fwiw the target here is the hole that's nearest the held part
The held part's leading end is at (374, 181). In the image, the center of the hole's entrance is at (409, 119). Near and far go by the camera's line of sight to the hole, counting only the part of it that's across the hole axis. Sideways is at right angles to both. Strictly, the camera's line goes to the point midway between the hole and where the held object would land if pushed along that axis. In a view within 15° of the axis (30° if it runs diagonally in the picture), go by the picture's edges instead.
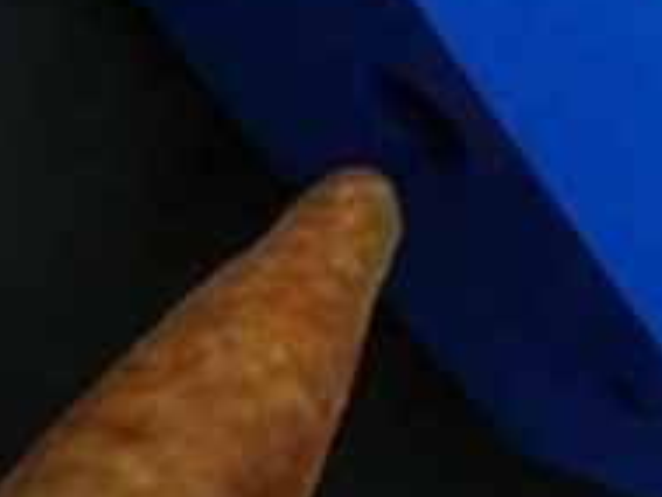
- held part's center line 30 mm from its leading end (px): (230, 411)
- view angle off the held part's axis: 45.4°
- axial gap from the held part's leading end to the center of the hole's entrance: 4.3 mm
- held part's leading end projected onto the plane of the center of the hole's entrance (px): (402, 148)
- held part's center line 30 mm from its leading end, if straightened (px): (164, 425)
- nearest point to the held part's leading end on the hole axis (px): (379, 153)
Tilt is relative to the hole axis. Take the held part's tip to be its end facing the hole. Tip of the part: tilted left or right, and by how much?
Left by 5.8°
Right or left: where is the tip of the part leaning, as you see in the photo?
left
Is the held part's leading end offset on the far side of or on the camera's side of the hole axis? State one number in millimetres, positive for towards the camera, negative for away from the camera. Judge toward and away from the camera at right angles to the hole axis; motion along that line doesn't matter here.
-6.9
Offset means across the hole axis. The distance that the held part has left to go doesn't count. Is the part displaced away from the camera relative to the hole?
Yes
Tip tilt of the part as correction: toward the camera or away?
As correction, the tip should be tilted 26.6° toward the camera.
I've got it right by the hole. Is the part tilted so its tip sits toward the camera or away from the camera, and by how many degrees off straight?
Tip away from the camera, 26.6°
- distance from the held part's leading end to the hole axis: 7.0 mm
